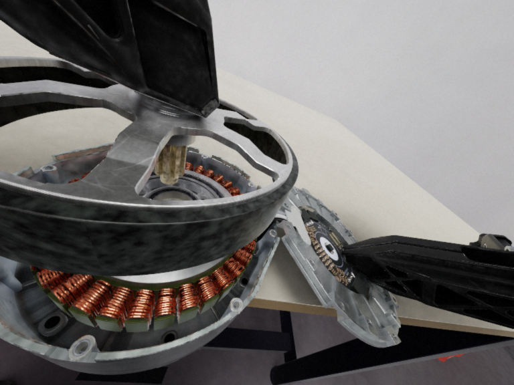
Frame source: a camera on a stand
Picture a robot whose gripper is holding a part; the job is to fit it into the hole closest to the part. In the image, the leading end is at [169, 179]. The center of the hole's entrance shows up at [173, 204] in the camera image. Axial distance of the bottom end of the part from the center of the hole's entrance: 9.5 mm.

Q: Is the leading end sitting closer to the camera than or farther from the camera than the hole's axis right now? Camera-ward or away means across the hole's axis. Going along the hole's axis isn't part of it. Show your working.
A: Leading end at [169, 179], hole at [173, 204]
Gap along the axis ≈ 9.5 mm
Pushed straight in, it lands at [167, 197]
Its miss has a component of 6.6 px farther from the camera
Scale that way ≈ 1.68 px/mm
Offset = 6.6 / 1.68 = 3.9 mm
Answer: Farther
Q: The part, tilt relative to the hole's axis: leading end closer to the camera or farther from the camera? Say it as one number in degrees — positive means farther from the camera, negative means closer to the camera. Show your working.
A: If it were straight, the part would be seen about 51° from end-on
It's seen about 52° from end-on
Its top leans 52 - 51 = 1° farther from the camera, so its leading end points closer to the camera
Answer: -1
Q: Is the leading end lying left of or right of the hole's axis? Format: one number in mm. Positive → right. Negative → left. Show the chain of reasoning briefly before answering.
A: Leading end at [169, 179], hole at [173, 204]
Gap along the axis ≈ 9.5 mm
Pushed straight in, it lands at [167, 197]
Its miss has a component of 6.6 px left
Scale that way ≈ 2.64 px/mm
Offset = 6.6 / 2.64 = 2.5 mm
Answer: -2.5
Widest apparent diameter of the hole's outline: 40 px
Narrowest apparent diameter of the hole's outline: 26 px
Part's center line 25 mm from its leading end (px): [172, 116]
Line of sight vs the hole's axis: 44°
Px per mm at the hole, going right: 2.7
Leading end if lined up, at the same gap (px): [175, 187]
